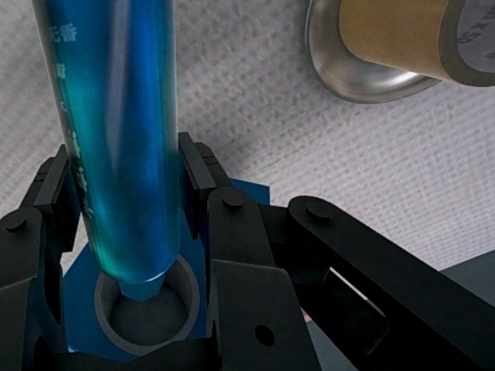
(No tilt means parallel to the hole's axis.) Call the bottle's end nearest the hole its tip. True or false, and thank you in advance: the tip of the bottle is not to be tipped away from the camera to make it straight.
False

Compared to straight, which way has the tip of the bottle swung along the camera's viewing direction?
Toward the camera

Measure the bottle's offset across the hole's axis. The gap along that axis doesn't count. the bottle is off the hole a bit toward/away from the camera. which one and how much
away, 4.3 mm

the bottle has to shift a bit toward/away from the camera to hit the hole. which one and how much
toward, 4.3 mm

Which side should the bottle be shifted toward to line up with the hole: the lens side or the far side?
the lens side

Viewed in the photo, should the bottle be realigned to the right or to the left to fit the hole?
Right
